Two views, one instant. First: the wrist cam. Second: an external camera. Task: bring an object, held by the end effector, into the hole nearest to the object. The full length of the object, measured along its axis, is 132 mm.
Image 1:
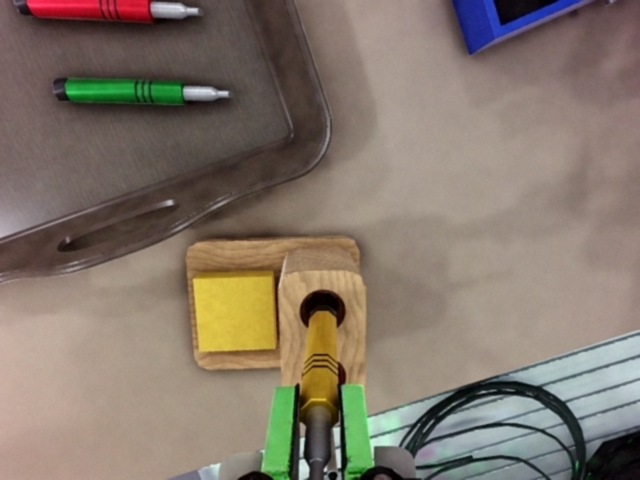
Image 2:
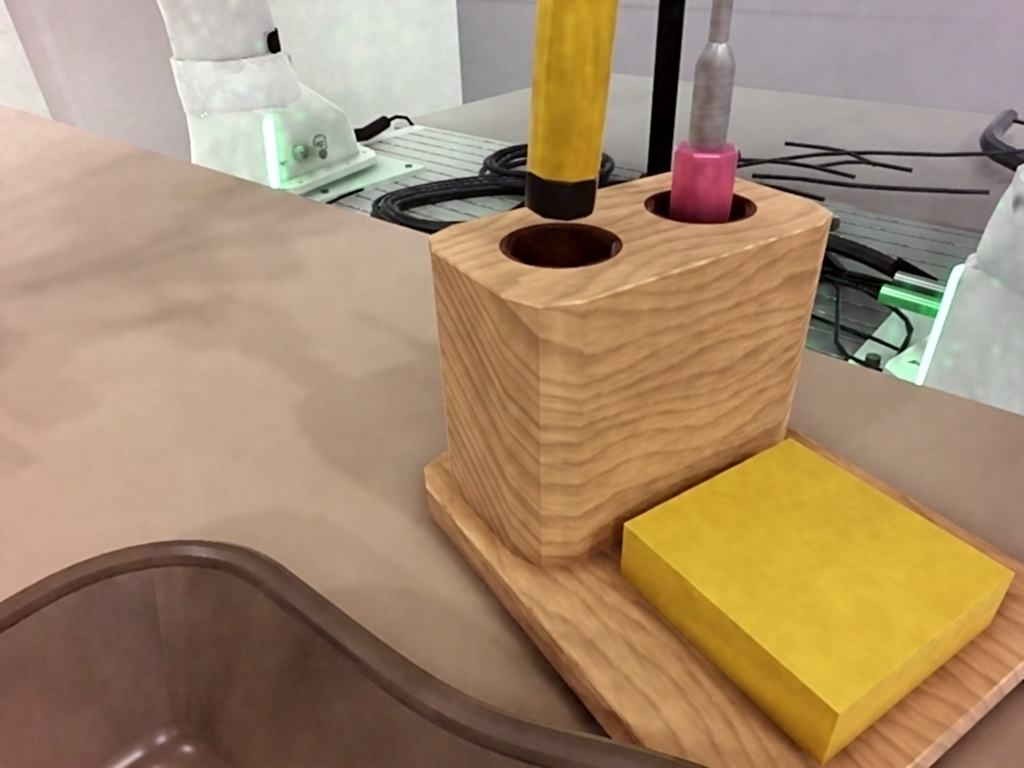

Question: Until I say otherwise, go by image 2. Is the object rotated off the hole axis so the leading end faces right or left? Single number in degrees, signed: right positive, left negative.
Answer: -5

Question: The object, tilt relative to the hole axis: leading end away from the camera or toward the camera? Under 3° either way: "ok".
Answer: ok

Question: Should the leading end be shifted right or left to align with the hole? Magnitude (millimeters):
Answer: right, 0.2 mm
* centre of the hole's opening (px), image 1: (322, 311)
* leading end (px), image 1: (323, 316)
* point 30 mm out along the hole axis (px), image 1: (325, 336)
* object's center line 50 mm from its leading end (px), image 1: (320, 372)
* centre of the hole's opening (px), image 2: (560, 244)
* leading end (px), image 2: (559, 209)
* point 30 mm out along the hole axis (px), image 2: (561, 82)
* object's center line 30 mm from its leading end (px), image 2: (575, 39)
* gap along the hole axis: 7.0 mm
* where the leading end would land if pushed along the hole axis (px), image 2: (559, 244)
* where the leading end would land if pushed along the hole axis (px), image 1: (322, 311)
